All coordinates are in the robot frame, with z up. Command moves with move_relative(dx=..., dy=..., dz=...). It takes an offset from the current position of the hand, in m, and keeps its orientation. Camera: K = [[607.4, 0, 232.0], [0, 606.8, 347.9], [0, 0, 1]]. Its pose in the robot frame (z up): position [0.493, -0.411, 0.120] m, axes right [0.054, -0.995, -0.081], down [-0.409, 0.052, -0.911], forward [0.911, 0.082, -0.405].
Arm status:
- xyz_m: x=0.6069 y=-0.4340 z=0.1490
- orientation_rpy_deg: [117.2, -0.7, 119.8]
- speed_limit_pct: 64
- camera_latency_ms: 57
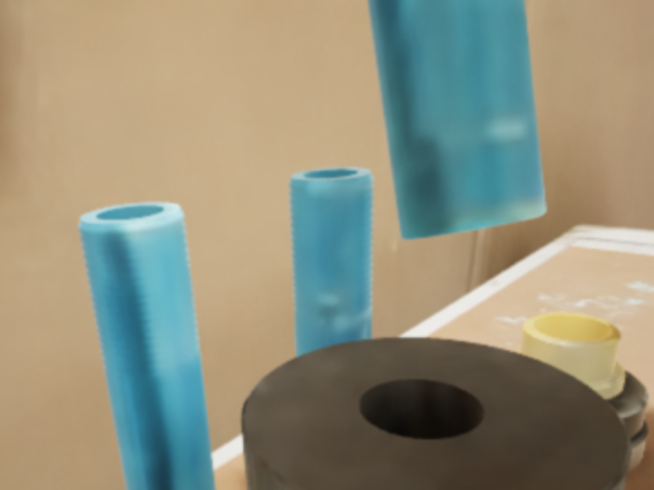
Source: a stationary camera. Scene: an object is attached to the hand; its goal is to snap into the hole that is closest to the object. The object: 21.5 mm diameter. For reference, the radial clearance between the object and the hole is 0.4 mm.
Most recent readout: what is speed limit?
64%
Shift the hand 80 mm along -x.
move_relative(dx=-0.0800, dy=0.0000, dz=0.0000)
